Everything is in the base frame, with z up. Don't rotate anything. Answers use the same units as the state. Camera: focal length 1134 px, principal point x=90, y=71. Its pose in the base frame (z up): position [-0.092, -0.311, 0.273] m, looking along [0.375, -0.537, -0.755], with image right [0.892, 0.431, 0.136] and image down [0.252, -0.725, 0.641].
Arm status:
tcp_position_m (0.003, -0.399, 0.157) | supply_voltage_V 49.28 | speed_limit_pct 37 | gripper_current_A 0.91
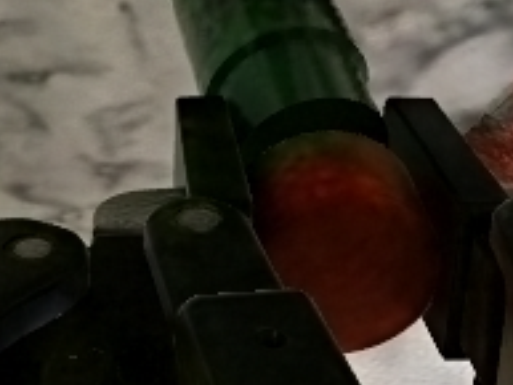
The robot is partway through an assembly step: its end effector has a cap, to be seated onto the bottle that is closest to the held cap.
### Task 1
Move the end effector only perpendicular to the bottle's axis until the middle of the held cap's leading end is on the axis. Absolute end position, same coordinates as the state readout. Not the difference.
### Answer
(0.004, -0.398, 0.157)

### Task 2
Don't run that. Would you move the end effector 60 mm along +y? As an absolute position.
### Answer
(0.003, -0.339, 0.157)
